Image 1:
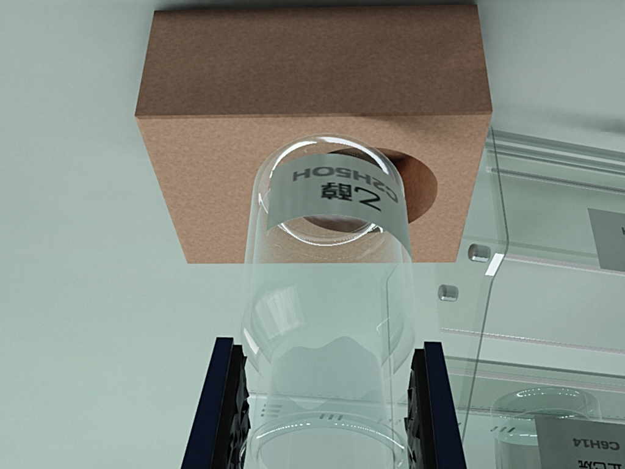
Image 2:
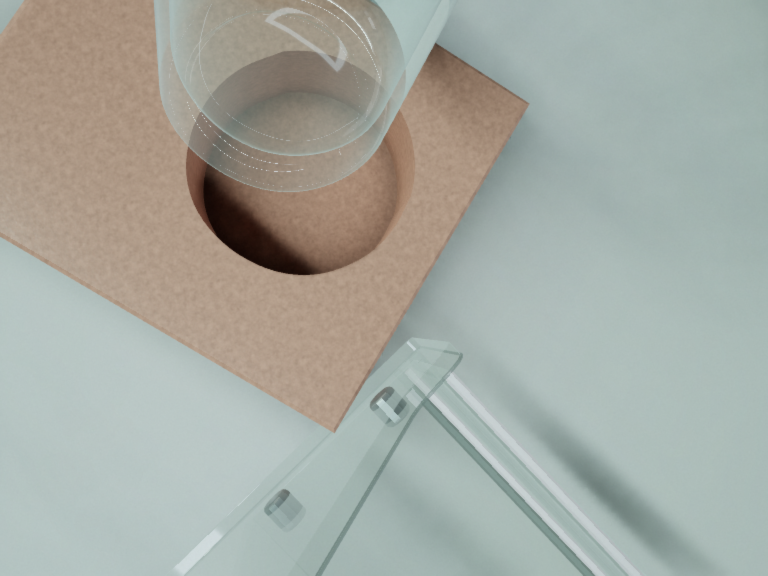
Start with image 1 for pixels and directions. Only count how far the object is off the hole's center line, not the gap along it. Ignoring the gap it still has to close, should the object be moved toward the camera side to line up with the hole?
No
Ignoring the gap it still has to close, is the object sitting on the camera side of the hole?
Yes
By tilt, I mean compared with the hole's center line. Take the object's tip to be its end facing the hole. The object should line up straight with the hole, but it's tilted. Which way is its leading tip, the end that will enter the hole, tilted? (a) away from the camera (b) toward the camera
a
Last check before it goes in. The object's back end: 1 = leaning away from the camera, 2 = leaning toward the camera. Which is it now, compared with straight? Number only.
2
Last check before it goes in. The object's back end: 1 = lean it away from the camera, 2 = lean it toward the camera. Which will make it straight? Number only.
1
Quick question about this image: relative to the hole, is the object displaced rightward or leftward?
It's displaced leftward.
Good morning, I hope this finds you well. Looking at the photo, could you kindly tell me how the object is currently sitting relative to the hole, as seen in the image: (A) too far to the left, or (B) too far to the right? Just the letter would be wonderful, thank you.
A
